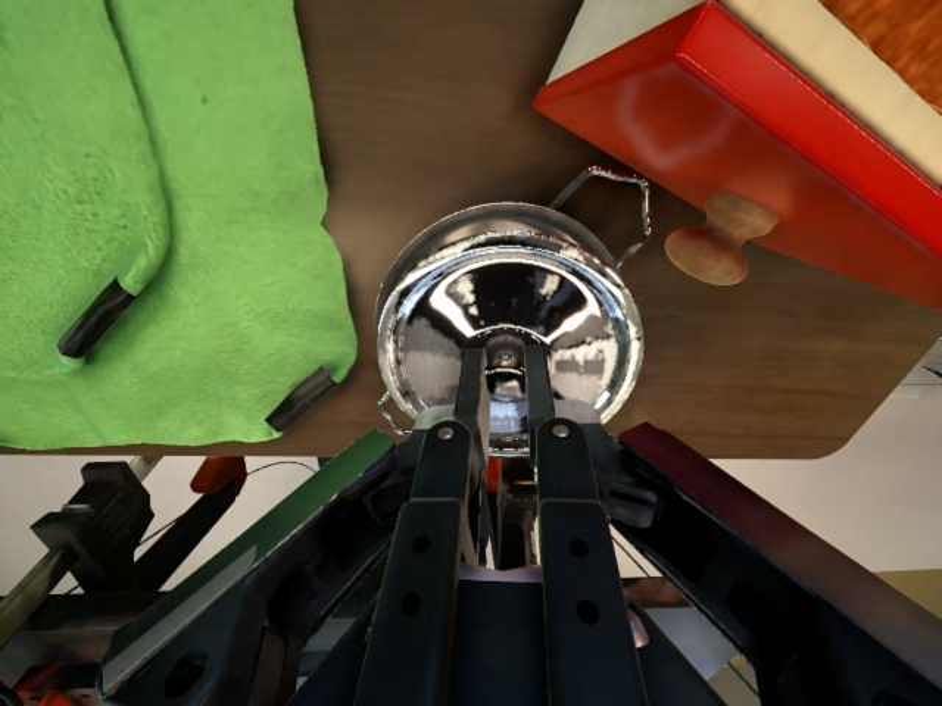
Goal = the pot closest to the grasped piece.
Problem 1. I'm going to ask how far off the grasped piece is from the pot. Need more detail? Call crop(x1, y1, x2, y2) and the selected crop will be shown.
crop(270, 150, 700, 580)
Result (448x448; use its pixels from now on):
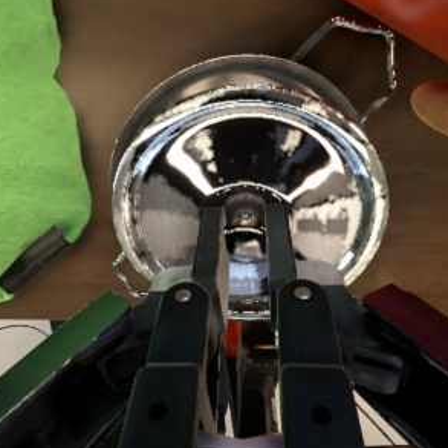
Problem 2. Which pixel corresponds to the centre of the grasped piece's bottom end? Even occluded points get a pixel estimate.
[245, 221]
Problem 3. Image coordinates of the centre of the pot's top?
[240, 193]
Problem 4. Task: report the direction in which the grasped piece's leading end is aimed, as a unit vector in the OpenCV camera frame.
[0.08, -0.53, 0.84]
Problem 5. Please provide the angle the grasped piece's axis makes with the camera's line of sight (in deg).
34°
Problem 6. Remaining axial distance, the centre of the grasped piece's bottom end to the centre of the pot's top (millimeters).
10.8 mm
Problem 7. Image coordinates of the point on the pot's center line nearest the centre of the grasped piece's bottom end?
[244, 208]
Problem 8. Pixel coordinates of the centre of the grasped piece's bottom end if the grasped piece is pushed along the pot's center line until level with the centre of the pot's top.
[241, 206]
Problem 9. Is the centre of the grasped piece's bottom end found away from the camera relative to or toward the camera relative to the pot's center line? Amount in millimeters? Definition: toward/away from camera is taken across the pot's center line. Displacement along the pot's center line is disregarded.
away, 5.8 mm
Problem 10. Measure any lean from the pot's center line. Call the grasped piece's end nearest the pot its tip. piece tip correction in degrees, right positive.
-7
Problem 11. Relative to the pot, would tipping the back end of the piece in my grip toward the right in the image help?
Yes
